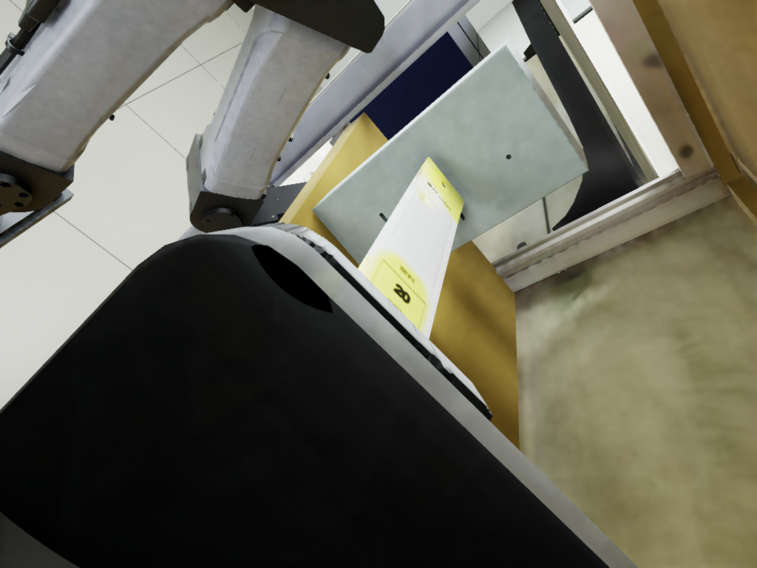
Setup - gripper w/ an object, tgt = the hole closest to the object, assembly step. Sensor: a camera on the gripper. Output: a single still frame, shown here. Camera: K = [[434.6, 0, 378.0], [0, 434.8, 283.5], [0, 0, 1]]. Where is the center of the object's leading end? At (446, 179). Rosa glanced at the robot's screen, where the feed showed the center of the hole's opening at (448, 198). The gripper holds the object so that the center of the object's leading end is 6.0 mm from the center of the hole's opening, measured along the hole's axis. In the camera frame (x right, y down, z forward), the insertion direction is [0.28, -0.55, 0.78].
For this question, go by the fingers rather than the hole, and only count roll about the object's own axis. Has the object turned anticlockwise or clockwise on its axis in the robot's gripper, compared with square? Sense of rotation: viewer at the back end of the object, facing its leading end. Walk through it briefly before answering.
Across its leading end, its midline runs from (428, 156) to (464, 201)
Square in the fingers, that would run from (426, 158) to (465, 200)
So it's rolled about 4° clockwise
Answer: Clockwise
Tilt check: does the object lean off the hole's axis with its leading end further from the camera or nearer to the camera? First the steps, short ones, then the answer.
If it were straight, the object would be seen about 23° from end-on
It's seen about 18° from end-on
Its back end leans 23 - 18 = 5° nearer to the camera, so its leading end points further from the camera
Answer: Further
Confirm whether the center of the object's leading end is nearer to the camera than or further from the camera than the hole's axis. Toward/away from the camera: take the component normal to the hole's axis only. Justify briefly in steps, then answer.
Leading end at (446, 179), hole at (448, 198)
Gap along the axis ≈ 6.0 mm
Pushed straight in, it lands at (447, 176)
Its miss has a component of 20.5 px nearer to the camera
Scale that way ≈ 1.42 px/mm
Offset = 20.5 / 1.42 = 14.4 mm
Answer: Nearer
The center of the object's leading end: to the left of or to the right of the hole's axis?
Left
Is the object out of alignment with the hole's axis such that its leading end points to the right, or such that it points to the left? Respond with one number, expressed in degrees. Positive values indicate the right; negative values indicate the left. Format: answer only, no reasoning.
-1
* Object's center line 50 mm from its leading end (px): (435, 206)
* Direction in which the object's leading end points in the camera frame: [0.25, -0.50, 0.83]
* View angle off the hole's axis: 25°
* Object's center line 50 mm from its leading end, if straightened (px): (432, 212)
